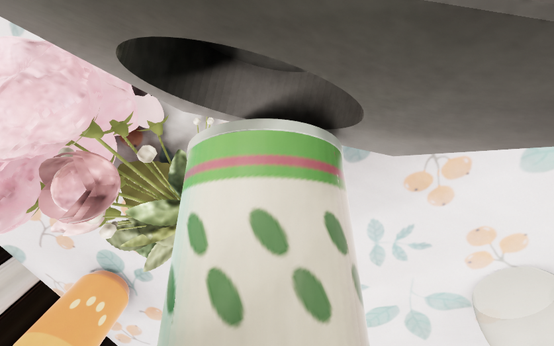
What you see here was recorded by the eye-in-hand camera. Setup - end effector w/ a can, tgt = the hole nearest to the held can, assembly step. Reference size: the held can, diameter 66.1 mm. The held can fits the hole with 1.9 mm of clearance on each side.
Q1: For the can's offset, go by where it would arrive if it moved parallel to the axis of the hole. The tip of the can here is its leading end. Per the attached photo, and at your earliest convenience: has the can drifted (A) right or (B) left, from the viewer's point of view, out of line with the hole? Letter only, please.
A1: A
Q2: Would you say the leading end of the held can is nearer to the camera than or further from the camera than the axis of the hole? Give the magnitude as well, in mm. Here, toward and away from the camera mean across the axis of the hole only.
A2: further, 30 mm
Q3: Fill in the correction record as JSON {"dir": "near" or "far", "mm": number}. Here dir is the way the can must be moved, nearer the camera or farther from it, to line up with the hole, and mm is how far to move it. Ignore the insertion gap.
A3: {"dir": "near", "mm": 30}
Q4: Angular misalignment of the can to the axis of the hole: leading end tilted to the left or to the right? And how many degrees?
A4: left, 10.1°
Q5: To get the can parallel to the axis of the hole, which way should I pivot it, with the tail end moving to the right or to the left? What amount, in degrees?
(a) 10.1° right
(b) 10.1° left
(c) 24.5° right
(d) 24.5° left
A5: b
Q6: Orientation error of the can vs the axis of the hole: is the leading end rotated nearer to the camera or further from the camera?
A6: further
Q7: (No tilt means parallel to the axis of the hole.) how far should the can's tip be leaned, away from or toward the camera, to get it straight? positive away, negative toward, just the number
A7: -22.2°
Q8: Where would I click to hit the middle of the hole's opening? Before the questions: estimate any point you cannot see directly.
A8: (246, 101)
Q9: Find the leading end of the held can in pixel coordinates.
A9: (265, 157)
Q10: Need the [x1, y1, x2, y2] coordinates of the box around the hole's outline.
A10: [115, 36, 363, 129]
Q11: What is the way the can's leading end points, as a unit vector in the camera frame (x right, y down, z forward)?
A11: [0.00, -0.91, 0.42]
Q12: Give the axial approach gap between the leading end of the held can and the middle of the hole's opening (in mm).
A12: 16 mm
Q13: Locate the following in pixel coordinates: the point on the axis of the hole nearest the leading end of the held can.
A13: (234, 149)
